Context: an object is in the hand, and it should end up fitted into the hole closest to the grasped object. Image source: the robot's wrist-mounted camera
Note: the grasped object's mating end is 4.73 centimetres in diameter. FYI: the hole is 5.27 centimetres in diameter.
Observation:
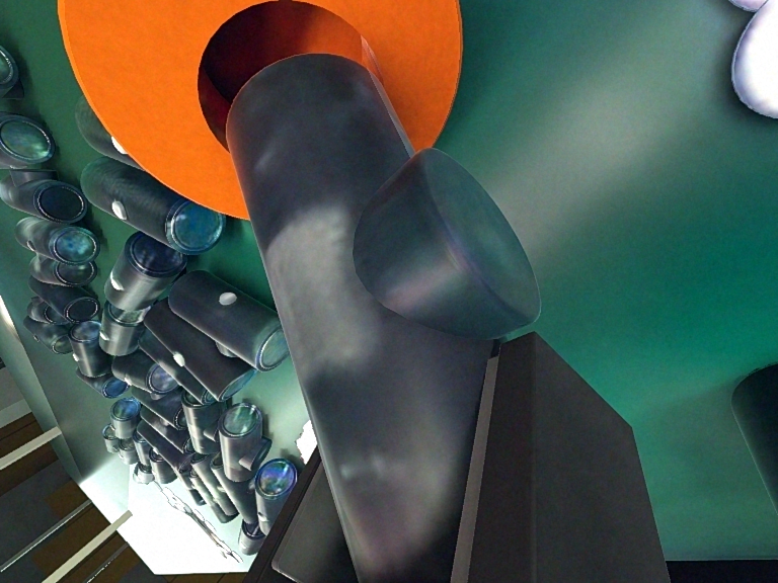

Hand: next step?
Tilt the object's rear end 5 degrees left and 9 degrees towards the camera, pivoting on its leading end. Move the object 2 mm left. Then guide it straight in.
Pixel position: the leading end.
(312, 131)
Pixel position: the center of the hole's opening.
(299, 110)
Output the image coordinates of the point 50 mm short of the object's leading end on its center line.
(371, 281)
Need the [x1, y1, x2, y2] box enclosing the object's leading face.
[225, 49, 386, 185]
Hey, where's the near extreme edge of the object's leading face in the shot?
(293, 51)
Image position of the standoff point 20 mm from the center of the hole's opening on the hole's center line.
(311, 156)
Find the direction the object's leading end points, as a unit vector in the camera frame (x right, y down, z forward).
[-0.36, -0.89, 0.27]
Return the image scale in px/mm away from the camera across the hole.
3.3
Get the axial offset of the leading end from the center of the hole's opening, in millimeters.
8 mm
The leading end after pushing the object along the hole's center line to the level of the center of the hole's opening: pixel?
(307, 114)
